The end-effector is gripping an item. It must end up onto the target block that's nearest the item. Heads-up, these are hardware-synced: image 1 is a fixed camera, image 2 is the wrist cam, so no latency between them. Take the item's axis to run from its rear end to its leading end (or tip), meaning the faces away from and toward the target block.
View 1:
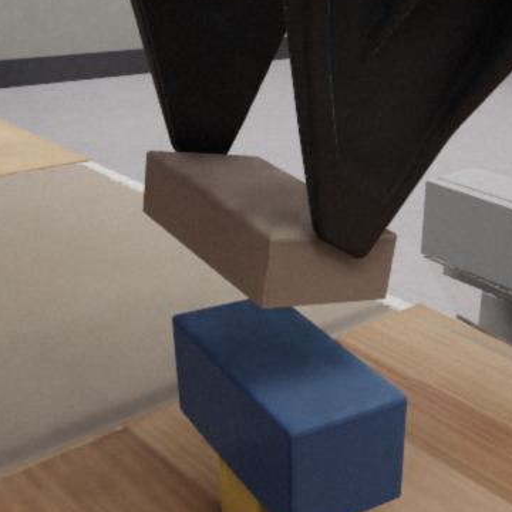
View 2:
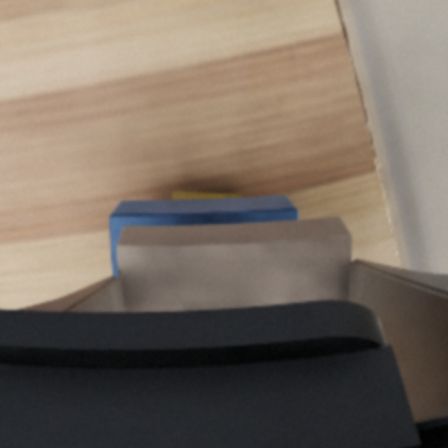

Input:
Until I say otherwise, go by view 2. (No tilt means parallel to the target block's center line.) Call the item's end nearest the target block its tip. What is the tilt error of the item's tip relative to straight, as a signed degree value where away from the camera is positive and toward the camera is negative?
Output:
-9°
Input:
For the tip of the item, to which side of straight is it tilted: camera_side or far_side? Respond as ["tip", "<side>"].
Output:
["tip", "camera_side"]
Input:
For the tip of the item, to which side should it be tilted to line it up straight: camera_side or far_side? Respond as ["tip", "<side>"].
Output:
["tip", "far_side"]
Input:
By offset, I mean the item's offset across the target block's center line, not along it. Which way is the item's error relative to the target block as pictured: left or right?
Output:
Right
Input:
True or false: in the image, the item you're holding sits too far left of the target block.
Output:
False
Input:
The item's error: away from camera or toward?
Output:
Toward the camera.
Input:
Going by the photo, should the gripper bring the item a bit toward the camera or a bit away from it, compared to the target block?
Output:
A bit away from the camera, 0.9 mm.
